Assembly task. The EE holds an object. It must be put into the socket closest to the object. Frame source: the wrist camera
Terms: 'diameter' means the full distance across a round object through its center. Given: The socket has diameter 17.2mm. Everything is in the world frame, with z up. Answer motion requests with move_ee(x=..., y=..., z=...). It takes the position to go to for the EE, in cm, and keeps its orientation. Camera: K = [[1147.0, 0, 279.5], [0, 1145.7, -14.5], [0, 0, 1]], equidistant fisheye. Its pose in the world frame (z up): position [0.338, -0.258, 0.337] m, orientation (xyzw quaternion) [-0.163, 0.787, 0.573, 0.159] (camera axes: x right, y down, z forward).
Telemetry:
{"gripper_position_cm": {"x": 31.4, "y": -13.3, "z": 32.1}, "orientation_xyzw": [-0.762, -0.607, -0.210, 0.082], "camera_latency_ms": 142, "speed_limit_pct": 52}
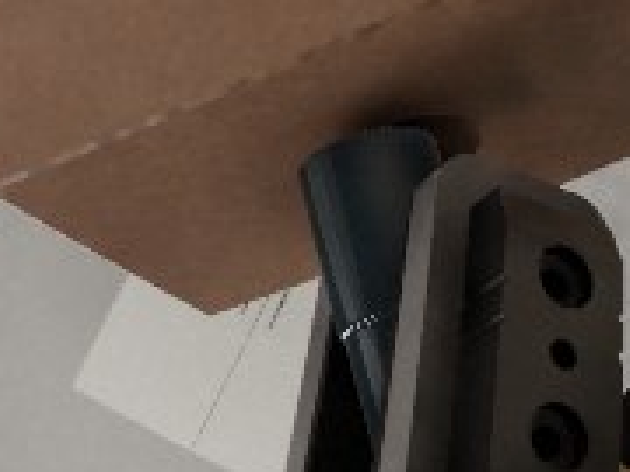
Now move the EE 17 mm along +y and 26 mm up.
move_ee(x=31.4, y=-11.6, z=34.7)

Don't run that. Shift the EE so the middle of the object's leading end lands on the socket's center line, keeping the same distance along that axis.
move_ee(x=30.7, y=-12.7, z=31.9)
